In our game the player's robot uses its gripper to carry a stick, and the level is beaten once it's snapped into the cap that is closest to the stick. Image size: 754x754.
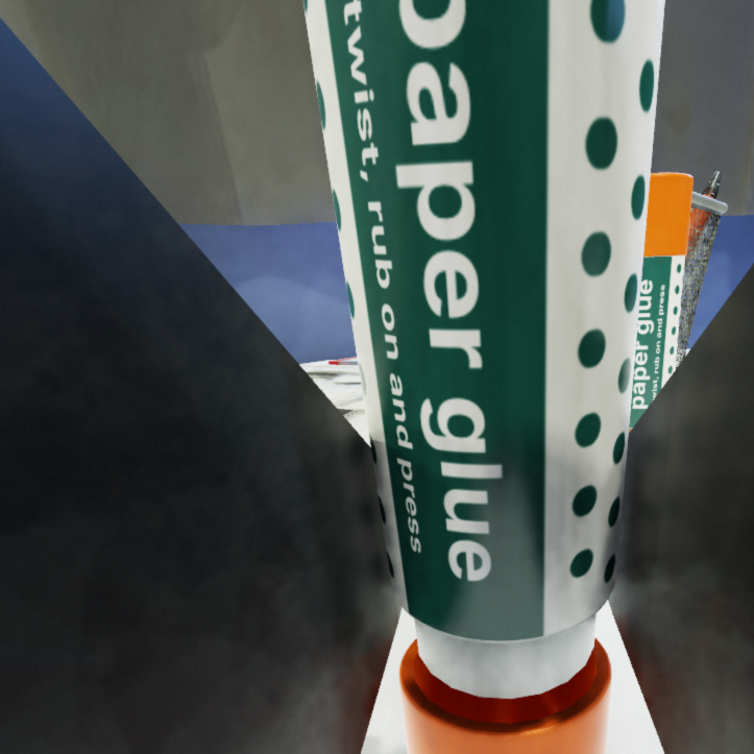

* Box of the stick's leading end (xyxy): [417, 580, 593, 698]
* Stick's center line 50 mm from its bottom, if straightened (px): (495, 205)
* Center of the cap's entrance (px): (504, 659)
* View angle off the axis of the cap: 54°

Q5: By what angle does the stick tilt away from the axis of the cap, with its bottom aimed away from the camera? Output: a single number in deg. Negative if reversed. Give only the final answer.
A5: +8
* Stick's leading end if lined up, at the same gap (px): (503, 630)
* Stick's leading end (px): (505, 631)

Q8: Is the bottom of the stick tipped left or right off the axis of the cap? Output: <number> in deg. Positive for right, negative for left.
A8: 0
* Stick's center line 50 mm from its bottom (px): (490, 203)
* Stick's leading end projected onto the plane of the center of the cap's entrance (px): (505, 660)
